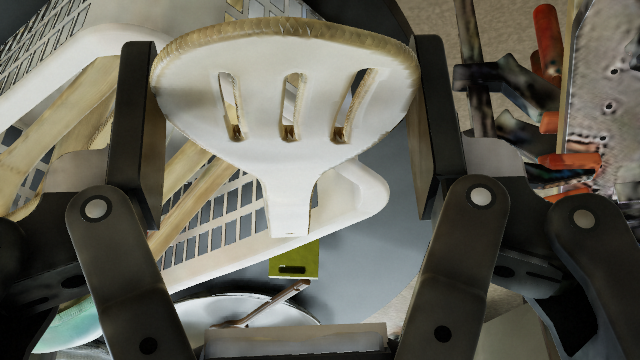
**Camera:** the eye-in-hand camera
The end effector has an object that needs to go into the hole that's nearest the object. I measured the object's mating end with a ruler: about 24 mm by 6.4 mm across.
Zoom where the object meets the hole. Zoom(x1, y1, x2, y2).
zoom(240, 210, 340, 310)
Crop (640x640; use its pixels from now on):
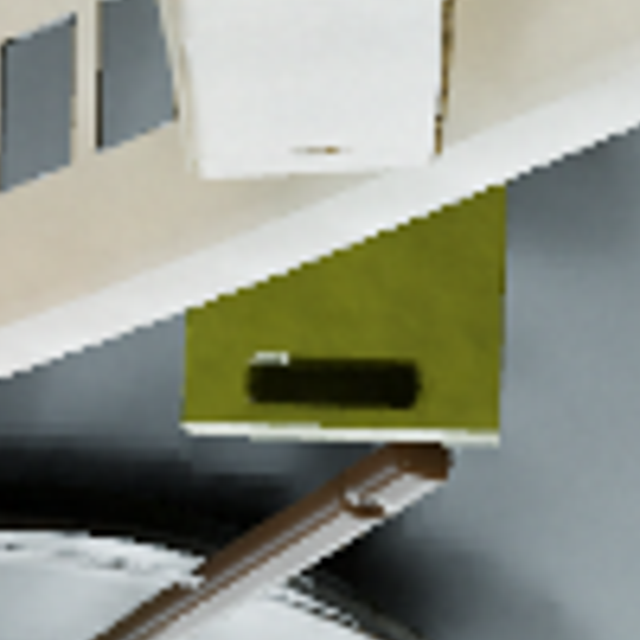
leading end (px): (311, 141)
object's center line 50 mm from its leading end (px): (316, 67)
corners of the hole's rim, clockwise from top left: (246, 354), (421, 360), (419, 409), (244, 404)
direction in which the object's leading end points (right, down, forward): [-0.05, 0.19, 0.98]

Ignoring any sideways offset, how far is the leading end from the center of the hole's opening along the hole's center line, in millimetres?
Hard to tell from nearly end-on: roughly 178 to 244 mm. A side view would help.
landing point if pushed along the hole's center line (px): (352, 307)

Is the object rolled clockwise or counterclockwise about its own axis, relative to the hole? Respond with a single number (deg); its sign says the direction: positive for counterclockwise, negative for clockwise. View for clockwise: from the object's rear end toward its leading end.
5.0

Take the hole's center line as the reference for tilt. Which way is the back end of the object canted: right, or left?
It's canted right.

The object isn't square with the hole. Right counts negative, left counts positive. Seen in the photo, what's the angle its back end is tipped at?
-2.1°

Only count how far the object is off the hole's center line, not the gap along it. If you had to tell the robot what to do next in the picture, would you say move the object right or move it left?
I'd say move it left.

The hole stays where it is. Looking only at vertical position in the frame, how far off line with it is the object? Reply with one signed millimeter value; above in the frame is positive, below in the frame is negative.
+10.4 mm

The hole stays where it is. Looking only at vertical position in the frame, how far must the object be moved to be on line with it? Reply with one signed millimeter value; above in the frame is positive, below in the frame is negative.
-10.4 mm
